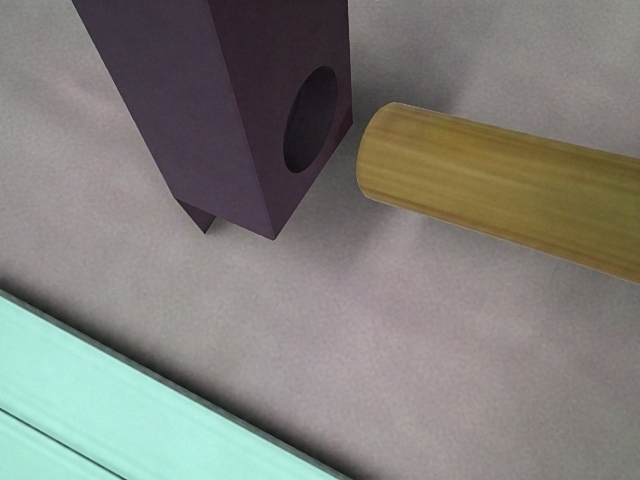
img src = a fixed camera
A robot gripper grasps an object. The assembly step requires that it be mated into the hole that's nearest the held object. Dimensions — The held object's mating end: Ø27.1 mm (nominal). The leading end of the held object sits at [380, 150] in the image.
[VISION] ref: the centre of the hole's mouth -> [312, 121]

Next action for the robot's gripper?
Tilt the object's back end 4° down in the image and 12° farther from the camera, pivoting on its leading end. Shift the object 1.3 mm up in the image and 14.8 mm closer to the camera. Then guide it straight in.
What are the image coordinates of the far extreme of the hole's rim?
[330, 128]
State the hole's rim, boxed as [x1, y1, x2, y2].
[283, 65, 337, 173]
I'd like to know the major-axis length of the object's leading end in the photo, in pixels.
99
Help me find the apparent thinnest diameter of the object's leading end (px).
45
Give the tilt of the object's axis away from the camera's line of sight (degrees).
62
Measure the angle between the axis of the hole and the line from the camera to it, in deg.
67
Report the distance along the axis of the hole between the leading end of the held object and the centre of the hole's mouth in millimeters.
15.8 mm
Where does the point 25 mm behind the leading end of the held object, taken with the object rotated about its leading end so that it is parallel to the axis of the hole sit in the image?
[466, 181]
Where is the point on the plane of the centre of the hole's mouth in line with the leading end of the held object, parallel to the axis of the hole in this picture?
[329, 132]
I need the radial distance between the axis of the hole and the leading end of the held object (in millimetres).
14.9
